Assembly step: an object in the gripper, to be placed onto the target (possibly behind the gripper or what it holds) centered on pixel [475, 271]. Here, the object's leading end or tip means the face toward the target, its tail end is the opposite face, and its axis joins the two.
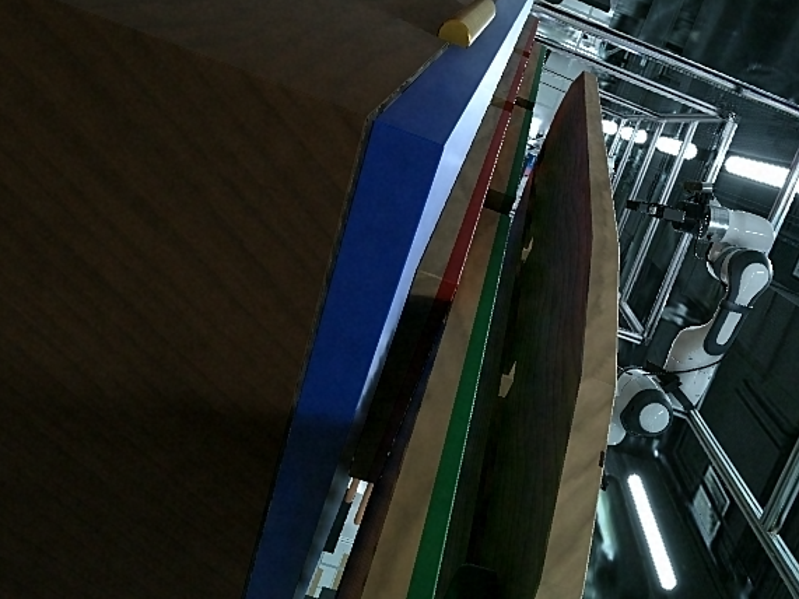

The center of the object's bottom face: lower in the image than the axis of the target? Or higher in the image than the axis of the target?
lower
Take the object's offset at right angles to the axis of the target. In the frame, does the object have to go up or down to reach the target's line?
It has to go up in the frame.
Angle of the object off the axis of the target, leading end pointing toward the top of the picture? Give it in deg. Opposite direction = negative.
1
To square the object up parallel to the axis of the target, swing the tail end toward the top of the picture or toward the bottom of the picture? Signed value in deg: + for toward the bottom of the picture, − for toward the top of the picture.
-1
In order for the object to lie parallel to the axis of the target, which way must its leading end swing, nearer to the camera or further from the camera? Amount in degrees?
0°
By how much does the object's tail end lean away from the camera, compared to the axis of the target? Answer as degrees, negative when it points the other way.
0
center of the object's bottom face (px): [518, 290]
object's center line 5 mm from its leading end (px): [531, 295]
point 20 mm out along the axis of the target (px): [527, 290]
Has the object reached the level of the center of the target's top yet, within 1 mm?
no
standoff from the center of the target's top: 18 mm
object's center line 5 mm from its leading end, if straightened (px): [531, 295]
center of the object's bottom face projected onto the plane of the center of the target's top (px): [473, 275]
